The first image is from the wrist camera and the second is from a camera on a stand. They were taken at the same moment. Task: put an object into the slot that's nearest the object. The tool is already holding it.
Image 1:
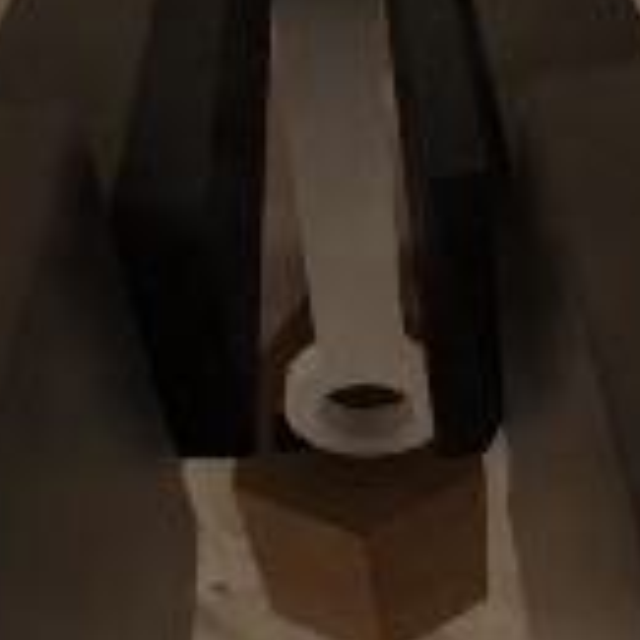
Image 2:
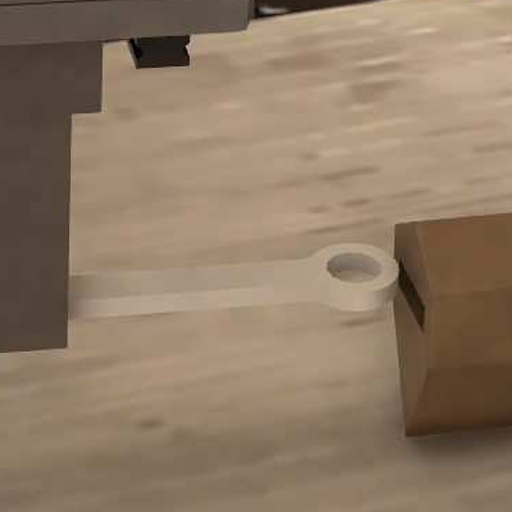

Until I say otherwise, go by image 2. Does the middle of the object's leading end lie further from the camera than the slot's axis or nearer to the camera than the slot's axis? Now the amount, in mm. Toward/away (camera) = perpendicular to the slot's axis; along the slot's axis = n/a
0.5 mm nearer
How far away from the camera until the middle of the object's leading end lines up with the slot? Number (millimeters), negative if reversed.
0.5
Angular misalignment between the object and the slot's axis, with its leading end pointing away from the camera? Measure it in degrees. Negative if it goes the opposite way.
0
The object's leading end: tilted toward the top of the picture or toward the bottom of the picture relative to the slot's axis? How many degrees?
1° down
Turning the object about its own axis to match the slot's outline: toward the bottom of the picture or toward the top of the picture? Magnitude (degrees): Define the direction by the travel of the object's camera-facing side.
4° up
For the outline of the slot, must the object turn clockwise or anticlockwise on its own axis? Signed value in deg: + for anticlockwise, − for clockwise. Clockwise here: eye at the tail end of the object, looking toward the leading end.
4
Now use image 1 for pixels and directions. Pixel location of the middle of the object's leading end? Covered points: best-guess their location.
(371,441)
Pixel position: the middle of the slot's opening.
(354,426)
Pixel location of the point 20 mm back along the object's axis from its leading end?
(356,312)
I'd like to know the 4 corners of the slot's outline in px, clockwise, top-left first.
(273,413), (434,400), (439,438), (273,451)
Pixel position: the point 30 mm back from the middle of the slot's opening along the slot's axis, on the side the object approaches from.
(324,219)
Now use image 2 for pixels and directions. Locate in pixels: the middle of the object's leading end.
(397,273)
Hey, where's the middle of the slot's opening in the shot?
(411,295)
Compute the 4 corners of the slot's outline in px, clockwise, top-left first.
(399,258), (424,307), (423,334), (398,284)
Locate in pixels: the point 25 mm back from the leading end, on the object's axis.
(248,284)
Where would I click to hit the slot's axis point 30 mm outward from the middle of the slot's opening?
(233,313)
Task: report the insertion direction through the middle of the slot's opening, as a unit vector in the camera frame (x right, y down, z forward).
[0.97, -0.09, 0.21]
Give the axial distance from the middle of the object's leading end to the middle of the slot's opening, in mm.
2.1
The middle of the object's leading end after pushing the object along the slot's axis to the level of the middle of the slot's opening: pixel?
(409,272)
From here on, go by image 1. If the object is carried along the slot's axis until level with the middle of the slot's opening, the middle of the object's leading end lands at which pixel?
(373,452)
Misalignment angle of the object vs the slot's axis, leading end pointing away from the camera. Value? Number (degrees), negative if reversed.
1
